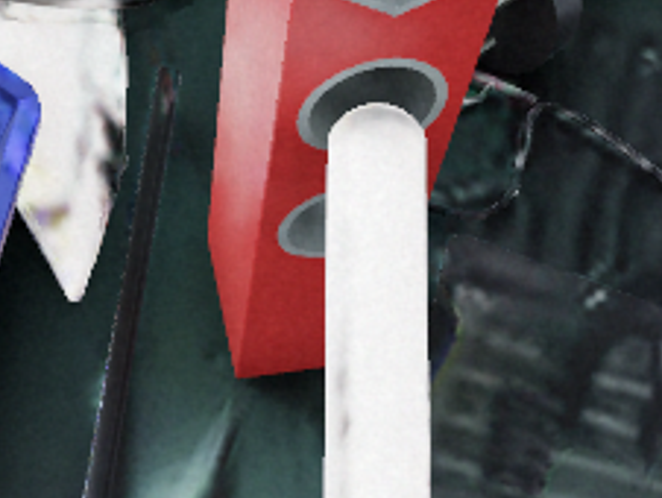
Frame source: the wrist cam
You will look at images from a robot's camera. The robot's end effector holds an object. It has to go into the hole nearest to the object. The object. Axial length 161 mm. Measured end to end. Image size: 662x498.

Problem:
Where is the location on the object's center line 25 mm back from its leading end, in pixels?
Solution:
(377, 250)
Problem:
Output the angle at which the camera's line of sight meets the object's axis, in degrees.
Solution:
52
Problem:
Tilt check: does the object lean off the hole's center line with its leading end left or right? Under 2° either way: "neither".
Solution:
Right
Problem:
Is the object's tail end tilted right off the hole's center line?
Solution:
No
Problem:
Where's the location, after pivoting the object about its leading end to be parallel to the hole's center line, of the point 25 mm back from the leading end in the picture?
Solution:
(406, 253)
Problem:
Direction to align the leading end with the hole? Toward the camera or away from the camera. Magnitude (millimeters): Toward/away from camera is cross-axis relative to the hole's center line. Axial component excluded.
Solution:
2 mm toward
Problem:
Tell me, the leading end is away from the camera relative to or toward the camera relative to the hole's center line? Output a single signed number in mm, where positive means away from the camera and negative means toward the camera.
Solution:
2
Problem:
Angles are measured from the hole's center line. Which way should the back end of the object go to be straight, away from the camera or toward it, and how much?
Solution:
Away from the camera, 6 degrees.
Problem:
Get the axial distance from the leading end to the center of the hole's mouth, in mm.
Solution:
3
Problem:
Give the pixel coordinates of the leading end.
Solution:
(375, 127)
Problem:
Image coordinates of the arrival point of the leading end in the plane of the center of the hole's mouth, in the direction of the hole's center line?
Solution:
(372, 113)
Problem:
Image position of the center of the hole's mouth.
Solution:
(371, 108)
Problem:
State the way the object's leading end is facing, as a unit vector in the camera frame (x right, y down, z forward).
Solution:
[0.00, -0.94, 0.34]
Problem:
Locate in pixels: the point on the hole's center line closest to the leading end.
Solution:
(375, 122)
